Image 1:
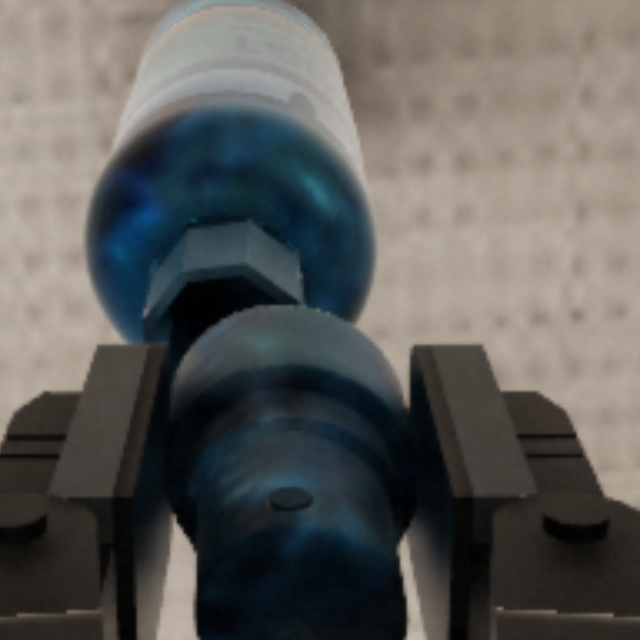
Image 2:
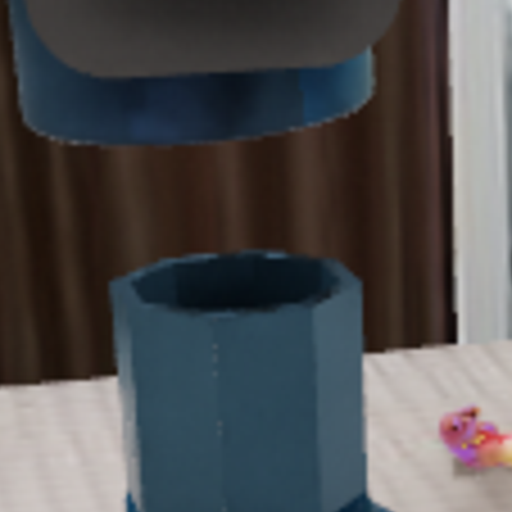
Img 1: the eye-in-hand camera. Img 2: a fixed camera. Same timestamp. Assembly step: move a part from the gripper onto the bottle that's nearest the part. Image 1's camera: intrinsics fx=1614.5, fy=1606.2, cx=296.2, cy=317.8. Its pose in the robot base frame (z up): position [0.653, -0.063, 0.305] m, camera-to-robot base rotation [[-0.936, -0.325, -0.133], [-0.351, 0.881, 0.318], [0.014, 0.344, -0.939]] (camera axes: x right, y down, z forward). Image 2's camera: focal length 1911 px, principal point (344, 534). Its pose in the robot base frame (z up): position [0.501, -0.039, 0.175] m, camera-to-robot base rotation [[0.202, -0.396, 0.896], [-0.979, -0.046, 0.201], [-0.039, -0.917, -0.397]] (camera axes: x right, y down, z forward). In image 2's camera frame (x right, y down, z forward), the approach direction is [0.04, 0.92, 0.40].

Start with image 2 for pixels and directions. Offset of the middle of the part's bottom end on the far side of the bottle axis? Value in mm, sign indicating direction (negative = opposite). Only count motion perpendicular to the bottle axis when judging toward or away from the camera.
-7.1
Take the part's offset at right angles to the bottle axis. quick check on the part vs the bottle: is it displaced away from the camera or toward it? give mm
toward the camera, 7.1 mm
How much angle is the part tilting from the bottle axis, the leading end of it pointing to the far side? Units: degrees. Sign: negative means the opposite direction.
0
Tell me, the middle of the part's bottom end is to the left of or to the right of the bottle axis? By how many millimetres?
left, 1.6 mm
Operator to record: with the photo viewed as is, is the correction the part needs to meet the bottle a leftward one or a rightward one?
Rightward
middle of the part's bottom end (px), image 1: (288, 409)
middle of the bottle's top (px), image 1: (225, 343)
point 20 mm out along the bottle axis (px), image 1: (219, 414)
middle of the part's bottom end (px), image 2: (200, 111)
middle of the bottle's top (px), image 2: (233, 280)
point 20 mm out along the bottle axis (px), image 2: (215, 7)
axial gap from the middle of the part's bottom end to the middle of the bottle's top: 14.1 mm
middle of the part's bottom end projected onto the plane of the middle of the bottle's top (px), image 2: (213, 308)
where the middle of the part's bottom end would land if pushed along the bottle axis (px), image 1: (287, 360)
